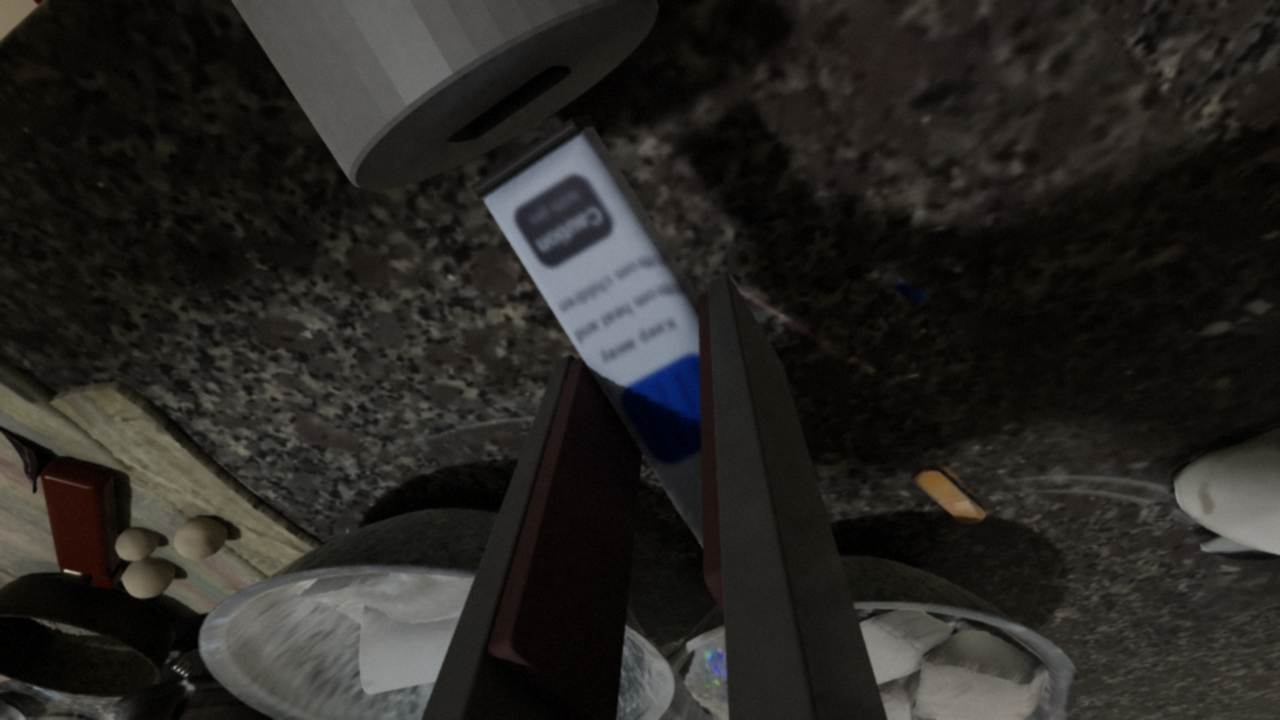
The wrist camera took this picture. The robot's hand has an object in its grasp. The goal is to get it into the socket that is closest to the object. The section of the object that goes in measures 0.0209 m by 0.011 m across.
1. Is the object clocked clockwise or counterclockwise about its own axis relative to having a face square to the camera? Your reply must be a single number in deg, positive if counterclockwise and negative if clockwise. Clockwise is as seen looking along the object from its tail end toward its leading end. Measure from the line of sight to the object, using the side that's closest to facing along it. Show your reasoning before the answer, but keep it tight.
Across its leading end, its midline runs from [483, 182] to [582, 115]
Square to the camera, that would run from [476, 183] to [585, 117]
So it's rolled about 20° counterclockwise
So: 20

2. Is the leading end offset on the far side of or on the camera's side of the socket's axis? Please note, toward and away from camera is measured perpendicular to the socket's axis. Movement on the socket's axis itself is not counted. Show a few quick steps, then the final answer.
Leading end at [530, 150], socket at [510, 105]
Gap along the axis ≈ 7.8 mm
Pushed straight in, it lands at [503, 103]
Its miss has a component of 4.9 px towards the camera
Scale that way ≈ 1.45 px/mm
Offset = 4.9 / 1.45 = 3.4 mm
So: Camera's side

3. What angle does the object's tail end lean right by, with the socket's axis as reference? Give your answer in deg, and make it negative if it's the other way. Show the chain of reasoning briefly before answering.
Leading end at [530, 150]
50 mm back along its center line: [685, 410]
If it were straight, that would be at [682, 413]
The difference has a component of 4.1 px right
At about 5.7 px/mm, that's 4.1 / 5.7 = 0.7 mm
Its tail end leans asin(0.7 / 50) = 1° that way, so its leading end points left
So: 1

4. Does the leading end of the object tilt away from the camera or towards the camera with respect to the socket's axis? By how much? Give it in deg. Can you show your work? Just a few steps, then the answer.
If it were straight, the object would be seen about 82° from end-on
It's seen about 83° from end-on
Its tail end leans 83 - 82 = 1° away from the camera, so its leading end points towards the camera
So: 1° towards
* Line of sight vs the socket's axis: 78°
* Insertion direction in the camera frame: [-0.49, -0.84, -0.23]
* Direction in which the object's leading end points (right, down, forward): [-0.50, -0.83, -0.24]
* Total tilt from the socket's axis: 1°
